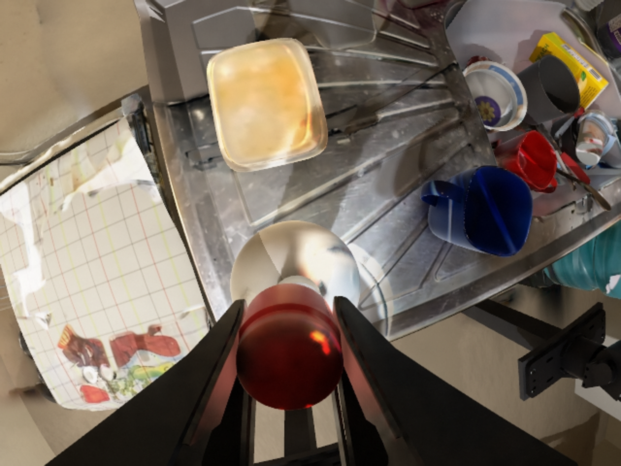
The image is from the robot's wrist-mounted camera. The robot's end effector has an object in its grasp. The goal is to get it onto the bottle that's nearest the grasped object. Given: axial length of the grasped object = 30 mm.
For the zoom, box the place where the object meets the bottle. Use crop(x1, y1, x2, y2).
crop(220, 240, 380, 400)
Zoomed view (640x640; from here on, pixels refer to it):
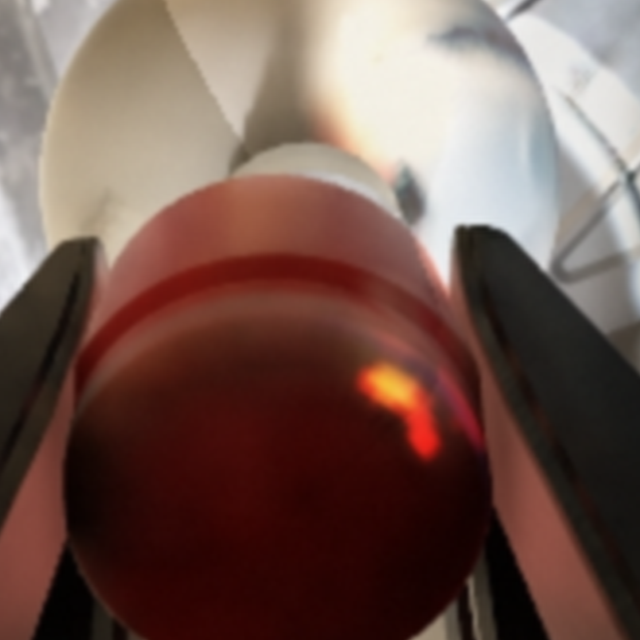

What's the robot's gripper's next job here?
Tilt the object's back end 3° nearer to the camera, pivoting on its leading end. Move the object 0.003 m to the right and 0.003 m further from the camera. Then slide it straight on.
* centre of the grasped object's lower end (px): [274, 339]
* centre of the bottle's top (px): [309, 278]
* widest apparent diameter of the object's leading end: 353 px
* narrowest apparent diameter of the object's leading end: 322 px
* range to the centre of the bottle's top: 13.0 cm
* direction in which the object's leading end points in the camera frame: [-0.07, -0.09, 0.99]
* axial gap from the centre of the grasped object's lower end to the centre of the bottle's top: 0.028 m
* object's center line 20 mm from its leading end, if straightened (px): [274, 438]
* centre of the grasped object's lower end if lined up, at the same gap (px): [318, 375]
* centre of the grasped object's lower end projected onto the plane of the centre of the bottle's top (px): [275, 248]
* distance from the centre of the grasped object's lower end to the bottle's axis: 0.005 m
